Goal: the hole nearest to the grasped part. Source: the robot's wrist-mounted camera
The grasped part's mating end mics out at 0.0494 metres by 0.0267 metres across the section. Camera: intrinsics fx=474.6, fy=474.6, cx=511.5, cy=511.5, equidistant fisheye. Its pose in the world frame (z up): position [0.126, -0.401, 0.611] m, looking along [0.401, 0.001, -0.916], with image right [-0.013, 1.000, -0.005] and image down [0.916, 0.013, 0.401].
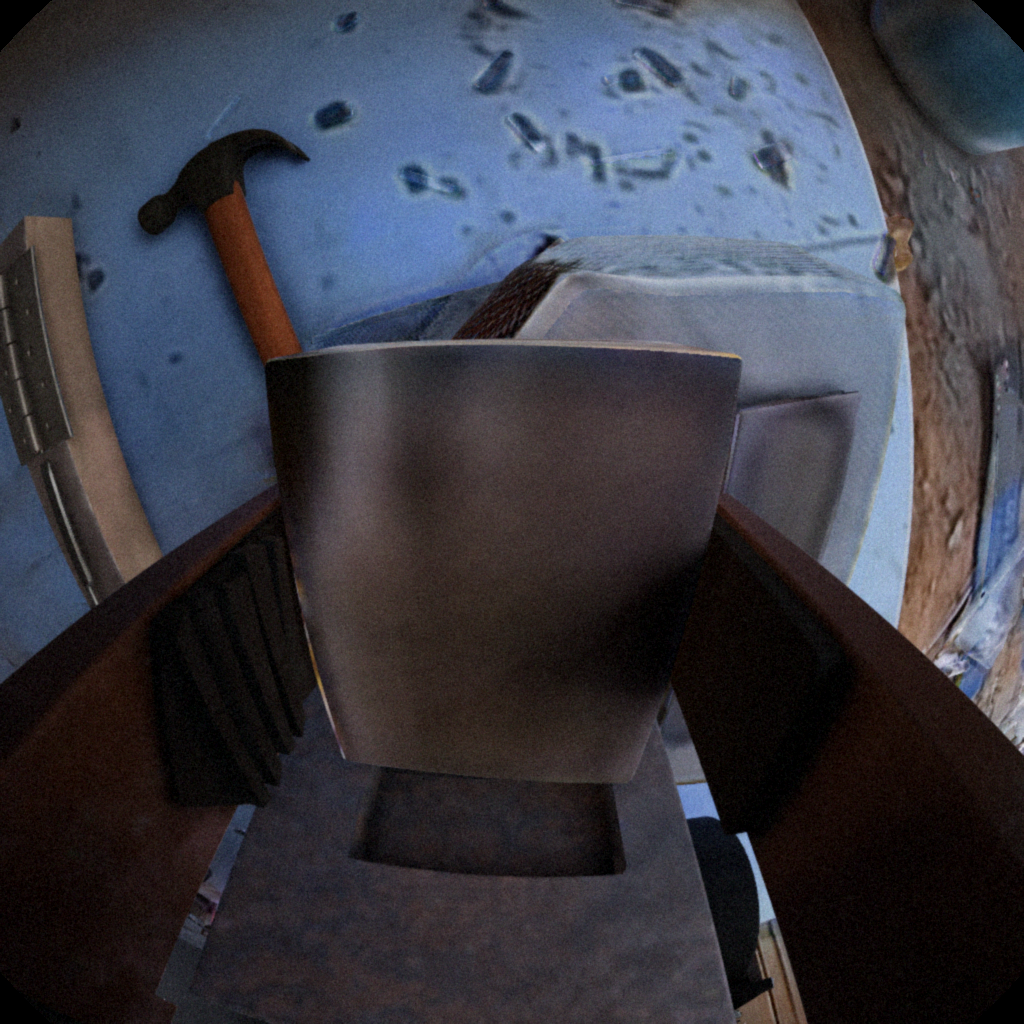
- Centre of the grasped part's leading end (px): (491, 728)
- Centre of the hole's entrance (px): (488, 812)
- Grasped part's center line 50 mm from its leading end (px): (497, 465)
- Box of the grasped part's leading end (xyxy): [346, 672, 633, 784]
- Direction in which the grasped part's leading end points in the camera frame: [-0.04, 0.92, 0.39]
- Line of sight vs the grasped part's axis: 41 degrees
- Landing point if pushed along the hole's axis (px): (491, 792)
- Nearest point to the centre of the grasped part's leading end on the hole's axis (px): (487, 751)
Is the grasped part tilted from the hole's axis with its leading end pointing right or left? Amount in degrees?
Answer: Left, 1 degree
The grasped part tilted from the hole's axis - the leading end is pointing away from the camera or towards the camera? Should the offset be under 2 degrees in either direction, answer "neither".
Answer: neither
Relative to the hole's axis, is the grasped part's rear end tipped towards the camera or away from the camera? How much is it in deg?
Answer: Away, 1 degree
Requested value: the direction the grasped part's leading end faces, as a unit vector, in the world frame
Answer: [1.00, -0.02, 0.01]
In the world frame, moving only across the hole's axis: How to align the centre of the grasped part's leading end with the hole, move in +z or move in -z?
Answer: +z
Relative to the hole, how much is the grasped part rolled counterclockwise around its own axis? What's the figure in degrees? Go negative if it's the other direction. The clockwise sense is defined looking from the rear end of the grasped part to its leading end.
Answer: -1
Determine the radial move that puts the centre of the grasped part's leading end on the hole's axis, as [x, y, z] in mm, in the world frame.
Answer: [0.0, -0.6, 5.5]
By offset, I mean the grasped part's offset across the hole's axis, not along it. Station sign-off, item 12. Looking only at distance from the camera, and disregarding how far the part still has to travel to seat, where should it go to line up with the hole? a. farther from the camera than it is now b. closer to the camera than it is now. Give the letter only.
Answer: b
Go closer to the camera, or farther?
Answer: Closer.
